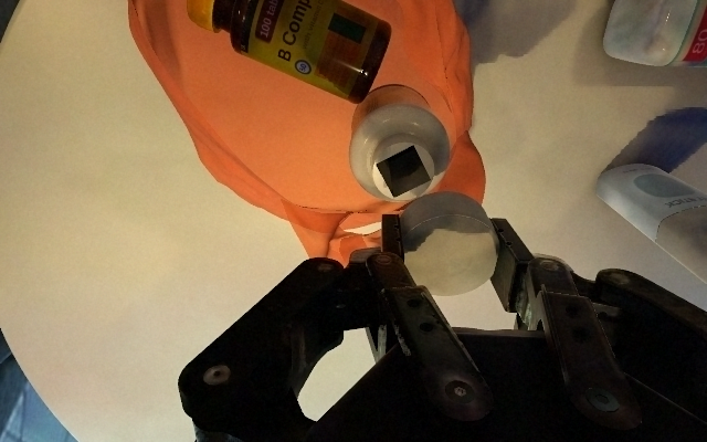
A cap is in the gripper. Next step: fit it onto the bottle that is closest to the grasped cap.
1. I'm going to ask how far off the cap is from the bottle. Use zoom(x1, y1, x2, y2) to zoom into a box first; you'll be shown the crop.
zoom(330, 90, 550, 310)
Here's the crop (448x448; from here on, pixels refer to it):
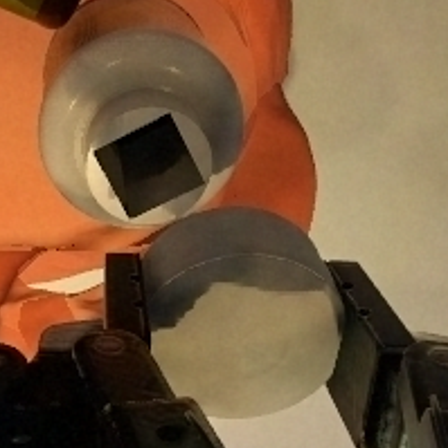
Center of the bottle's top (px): (149, 168)
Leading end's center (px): (228, 286)
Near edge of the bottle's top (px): (130, 110)
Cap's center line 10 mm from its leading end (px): (234, 315)
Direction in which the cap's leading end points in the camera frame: [0.06, -0.54, 0.84]
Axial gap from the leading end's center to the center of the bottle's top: 42.2 mm
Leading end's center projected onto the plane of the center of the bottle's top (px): (198, 204)
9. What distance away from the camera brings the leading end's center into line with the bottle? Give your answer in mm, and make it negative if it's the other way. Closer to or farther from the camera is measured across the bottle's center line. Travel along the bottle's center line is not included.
-13.7
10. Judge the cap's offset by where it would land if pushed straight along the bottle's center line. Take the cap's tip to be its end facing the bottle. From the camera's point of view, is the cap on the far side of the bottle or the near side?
The far side
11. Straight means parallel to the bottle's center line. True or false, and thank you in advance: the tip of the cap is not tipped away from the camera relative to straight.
True
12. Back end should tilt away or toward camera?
toward
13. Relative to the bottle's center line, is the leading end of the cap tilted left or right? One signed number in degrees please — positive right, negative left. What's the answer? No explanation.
4
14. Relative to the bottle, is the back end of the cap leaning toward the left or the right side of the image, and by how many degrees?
Toward the left side, 4 degrees
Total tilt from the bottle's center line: 5°
